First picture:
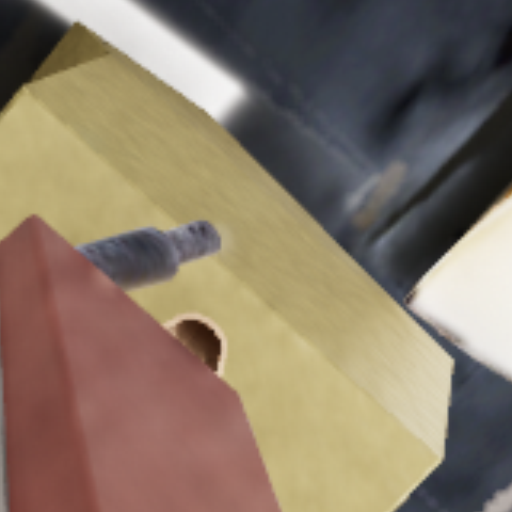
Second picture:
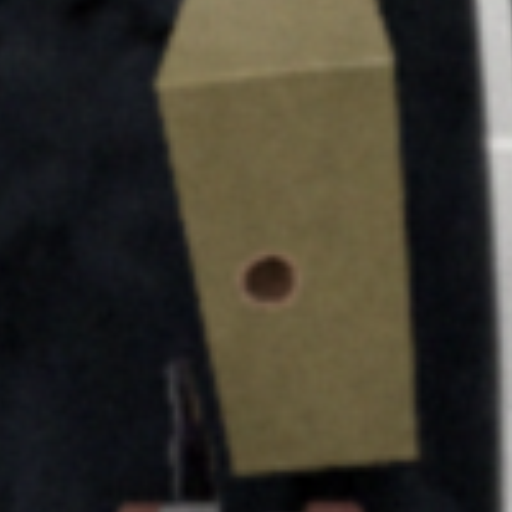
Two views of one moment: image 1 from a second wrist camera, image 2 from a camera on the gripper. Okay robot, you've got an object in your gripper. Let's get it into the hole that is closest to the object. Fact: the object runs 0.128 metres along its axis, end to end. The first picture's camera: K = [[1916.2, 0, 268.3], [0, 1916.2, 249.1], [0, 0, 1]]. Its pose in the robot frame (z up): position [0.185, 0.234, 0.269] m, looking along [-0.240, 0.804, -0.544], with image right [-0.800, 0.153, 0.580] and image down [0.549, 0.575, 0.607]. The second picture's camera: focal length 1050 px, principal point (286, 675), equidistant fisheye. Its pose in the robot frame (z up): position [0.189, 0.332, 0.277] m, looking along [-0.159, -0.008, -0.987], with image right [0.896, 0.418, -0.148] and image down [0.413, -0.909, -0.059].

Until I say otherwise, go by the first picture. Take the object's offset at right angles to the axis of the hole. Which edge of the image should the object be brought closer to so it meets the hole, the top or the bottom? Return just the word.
bottom

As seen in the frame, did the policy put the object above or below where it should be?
Above

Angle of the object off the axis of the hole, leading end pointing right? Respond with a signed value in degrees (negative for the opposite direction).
+14.8

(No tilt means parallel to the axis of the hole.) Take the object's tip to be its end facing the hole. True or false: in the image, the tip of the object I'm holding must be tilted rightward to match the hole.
False

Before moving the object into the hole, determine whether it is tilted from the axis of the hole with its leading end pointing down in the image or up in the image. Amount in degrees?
Down, 1.1°

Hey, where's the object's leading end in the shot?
(208, 236)

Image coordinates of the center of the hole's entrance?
(191, 351)

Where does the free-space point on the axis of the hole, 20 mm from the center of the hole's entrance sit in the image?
(147, 414)

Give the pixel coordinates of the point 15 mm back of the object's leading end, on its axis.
(124, 265)

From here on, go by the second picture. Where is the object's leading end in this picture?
(178, 366)

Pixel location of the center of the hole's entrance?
(270, 280)

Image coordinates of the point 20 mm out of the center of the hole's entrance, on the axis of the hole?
(267, 402)

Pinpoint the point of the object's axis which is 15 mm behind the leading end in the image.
(198, 486)

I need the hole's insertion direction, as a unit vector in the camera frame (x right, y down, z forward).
[0.00, -0.78, 0.62]

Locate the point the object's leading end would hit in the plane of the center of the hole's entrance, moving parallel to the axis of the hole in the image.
(182, 336)

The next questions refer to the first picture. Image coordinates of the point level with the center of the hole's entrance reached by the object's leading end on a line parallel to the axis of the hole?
(217, 225)
